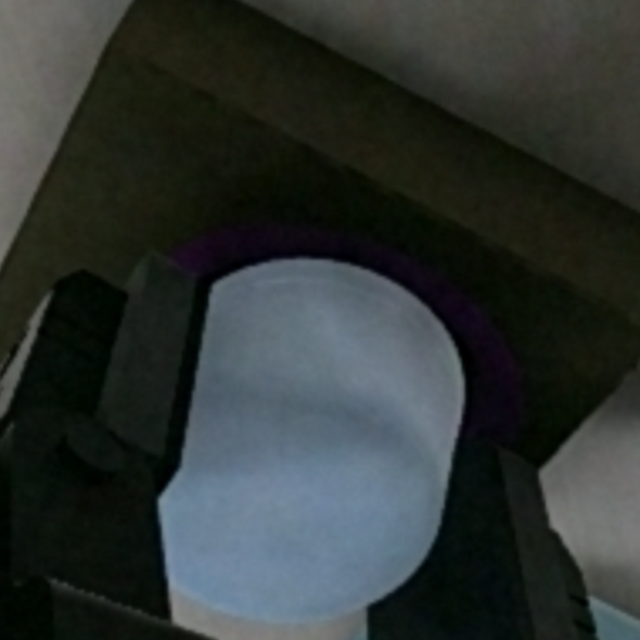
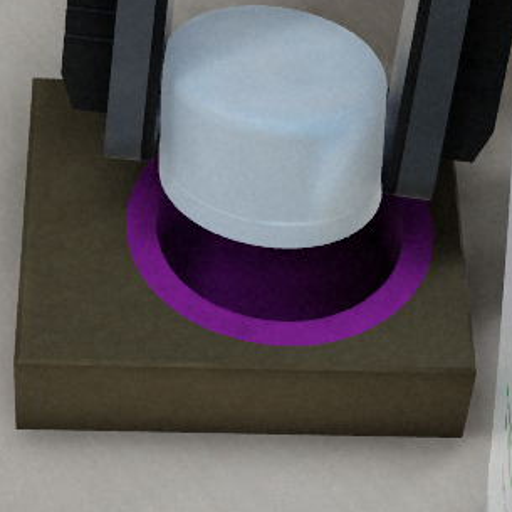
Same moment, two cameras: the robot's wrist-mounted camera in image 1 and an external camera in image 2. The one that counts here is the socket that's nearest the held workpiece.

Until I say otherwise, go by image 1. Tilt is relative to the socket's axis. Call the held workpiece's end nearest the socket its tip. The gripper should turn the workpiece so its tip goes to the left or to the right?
So the tip goes to the right.

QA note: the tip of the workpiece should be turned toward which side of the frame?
Right

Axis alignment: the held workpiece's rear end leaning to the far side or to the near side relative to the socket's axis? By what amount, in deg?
12° to the near side

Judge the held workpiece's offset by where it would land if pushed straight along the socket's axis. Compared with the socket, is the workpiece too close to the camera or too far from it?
Too close
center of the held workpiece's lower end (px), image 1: (311, 384)
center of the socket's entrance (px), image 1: (323, 376)
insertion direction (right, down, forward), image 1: [0.22, -0.59, 0.78]
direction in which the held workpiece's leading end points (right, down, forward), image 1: [0.06, -0.46, 0.89]
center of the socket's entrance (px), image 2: (279, 224)
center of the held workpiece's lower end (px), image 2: (269, 180)
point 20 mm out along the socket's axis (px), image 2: (289, 130)
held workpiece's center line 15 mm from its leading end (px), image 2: (283, 93)
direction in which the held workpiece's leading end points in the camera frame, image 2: [-0.12, 0.81, 0.58]
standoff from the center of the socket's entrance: 5 mm
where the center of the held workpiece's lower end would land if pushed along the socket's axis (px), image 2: (267, 204)
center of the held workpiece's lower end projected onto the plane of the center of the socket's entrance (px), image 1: (323, 349)
